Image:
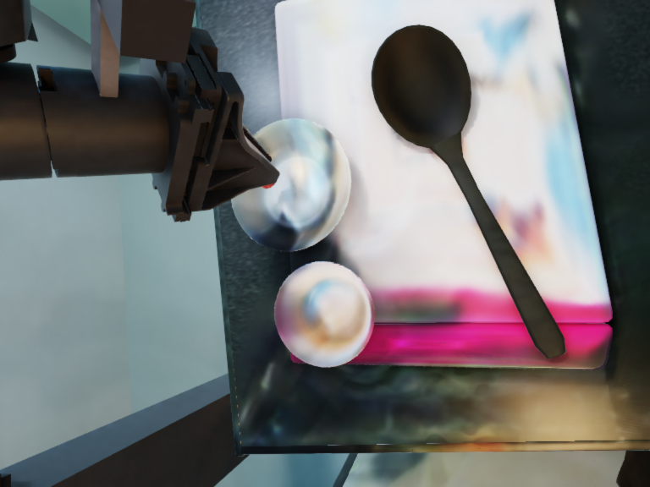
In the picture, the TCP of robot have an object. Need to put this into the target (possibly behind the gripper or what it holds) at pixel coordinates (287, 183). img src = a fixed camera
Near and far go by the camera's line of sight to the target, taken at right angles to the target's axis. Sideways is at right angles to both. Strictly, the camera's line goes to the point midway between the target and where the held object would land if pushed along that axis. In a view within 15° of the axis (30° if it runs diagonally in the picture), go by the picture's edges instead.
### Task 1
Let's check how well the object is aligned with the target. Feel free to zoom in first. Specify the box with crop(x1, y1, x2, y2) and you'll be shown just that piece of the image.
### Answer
crop(150, 40, 410, 300)
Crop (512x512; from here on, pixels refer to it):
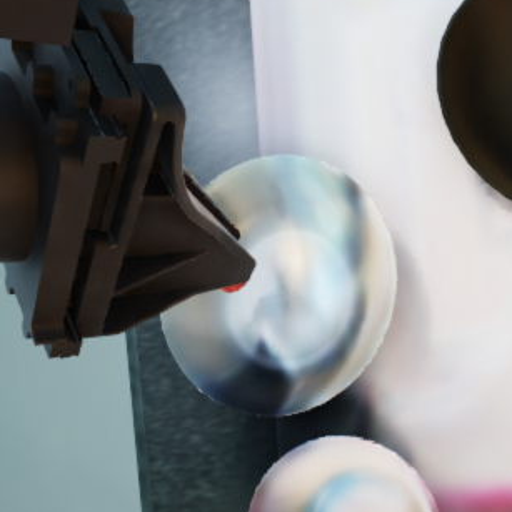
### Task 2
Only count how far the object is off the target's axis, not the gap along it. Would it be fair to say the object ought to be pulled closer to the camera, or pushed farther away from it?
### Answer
pulled
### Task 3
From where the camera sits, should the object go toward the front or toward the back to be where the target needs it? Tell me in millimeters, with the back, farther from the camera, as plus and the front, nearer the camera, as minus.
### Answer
-18.7 mm
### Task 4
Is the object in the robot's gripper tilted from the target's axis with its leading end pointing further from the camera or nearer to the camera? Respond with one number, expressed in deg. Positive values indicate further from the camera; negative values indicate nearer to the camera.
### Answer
0.1
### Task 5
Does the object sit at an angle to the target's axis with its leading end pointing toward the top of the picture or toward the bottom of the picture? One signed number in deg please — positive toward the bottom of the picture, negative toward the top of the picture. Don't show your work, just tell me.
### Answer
2.4
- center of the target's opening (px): (272, 283)
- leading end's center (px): (231, 270)
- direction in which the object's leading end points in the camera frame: [0.27, 0.13, 0.95]
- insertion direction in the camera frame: [0.30, 0.10, 0.95]
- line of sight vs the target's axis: 27.2°
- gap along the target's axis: 3.1 mm
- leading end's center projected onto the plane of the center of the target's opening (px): (234, 272)
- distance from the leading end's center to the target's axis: 19.3 mm
